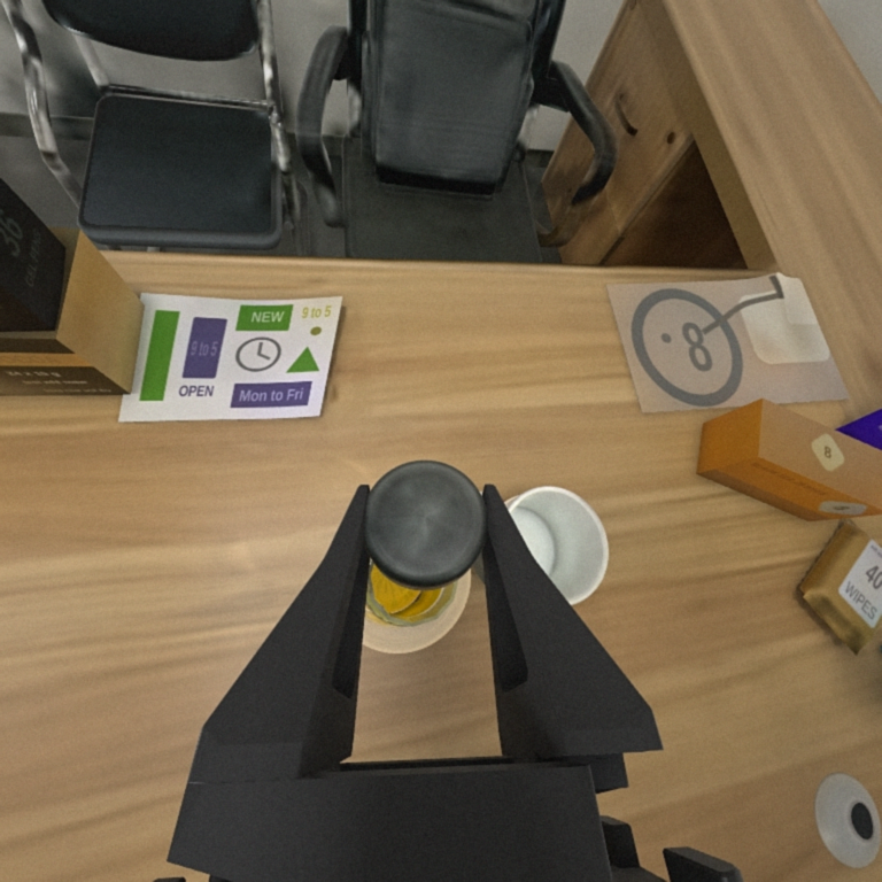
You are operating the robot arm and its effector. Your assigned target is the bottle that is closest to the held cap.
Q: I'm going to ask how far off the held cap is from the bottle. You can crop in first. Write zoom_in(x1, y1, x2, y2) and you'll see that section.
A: zoom_in(270, 390, 610, 730)
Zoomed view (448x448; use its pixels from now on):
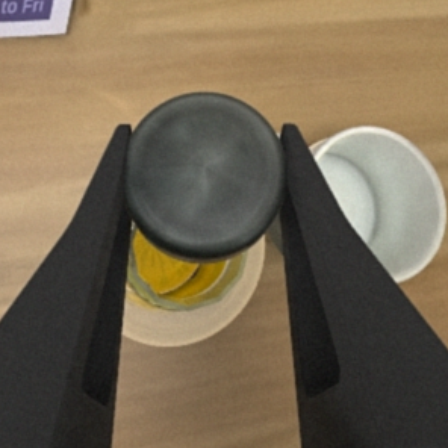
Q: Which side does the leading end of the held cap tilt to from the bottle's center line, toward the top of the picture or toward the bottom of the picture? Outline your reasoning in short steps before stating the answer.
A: Leading end at [203, 182]
10 mm back along its center line: [204, 174]
If it were straight, that would be at [209, 178]
The difference has a component of 4.6 px toward the top of the picture
At about 4.0 px/mm, that's 4.6 / 4.0 = 1.2 mm
Its back end leans asin(1.2 / 10) = 7° that way, so its leading end points toward the bottom of the picture
Answer: Down
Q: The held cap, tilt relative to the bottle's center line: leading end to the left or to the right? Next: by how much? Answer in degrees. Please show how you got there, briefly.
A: Leading end at [203, 182]
10 mm back along its center line: [204, 174]
If it were straight, that would be at [209, 178]
The difference has a component of 5.2 px to the left
At about 3.9 px/mm, that's 5.2 / 3.9 = 1.3 mm
Its back end leans asin(1.3 / 10) = 7° that way, so its leading end points to the right
Answer: 7 degrees right
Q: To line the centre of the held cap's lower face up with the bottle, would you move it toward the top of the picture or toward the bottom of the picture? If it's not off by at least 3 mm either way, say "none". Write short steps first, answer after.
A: Leading end at [203, 182], bottle at [189, 244]
Gap along the axis ≈ 17.6 mm
Pushed straight on, it lands at [195, 187]
Its miss has a component of 56.9 px toward the top of the picture
Scale that way ≈ 3.48 px/mm
Offset = 56.9 / 3.48 = 16.4 mm
Answer: Down
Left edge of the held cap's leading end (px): [126, 183]
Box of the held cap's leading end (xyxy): [126, 109, 279, 264]
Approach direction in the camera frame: [-0.18, 0.30, 0.94]
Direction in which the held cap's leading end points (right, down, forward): [-0.05, 0.41, 0.91]
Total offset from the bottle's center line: 16.4 mm
